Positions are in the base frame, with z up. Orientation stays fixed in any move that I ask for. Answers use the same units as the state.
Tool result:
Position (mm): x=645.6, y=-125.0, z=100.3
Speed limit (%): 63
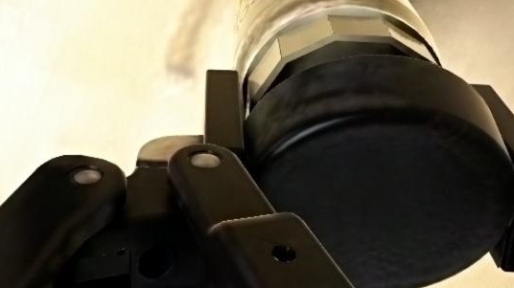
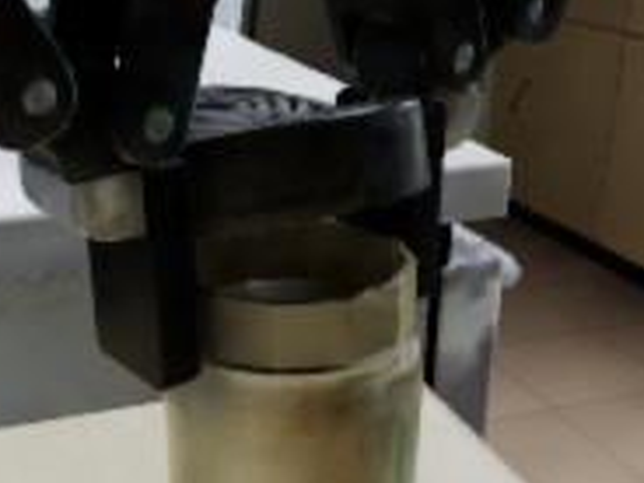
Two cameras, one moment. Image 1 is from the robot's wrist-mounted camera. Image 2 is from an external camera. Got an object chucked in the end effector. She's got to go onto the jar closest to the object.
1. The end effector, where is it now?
x=645.6, y=-125.0, z=100.3

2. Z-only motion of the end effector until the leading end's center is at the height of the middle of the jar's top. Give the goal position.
x=645.6, y=-125.0, z=92.3

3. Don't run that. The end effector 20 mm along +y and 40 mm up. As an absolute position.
x=645.6, y=-105.0, z=140.3
